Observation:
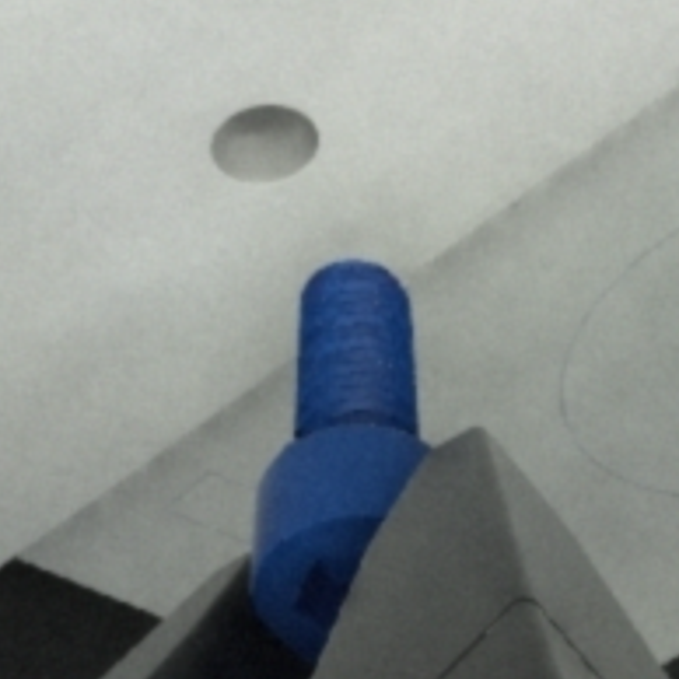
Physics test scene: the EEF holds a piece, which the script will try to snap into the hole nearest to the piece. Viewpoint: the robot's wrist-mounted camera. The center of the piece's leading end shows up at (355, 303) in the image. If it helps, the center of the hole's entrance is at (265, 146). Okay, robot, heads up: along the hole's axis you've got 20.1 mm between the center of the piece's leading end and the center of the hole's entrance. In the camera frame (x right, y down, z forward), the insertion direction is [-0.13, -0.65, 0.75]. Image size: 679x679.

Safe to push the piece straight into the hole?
No. Tilt the piece's rear end 6° to the right and 14° further from the camera, pivoting on its leading end. Shift the piece 5 mm to the left and 2 mm further from the camera. Then guide it straight in.
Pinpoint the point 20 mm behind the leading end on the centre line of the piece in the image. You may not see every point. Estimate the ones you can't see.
(361, 497)
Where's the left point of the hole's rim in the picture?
(212, 156)
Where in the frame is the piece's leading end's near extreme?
(348, 258)
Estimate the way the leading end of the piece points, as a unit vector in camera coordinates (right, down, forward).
[0.01, -0.47, 0.88]
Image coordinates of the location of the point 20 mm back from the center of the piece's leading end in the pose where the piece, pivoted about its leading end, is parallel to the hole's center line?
(402, 541)
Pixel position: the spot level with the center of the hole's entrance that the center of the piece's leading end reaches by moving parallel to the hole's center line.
(318, 121)
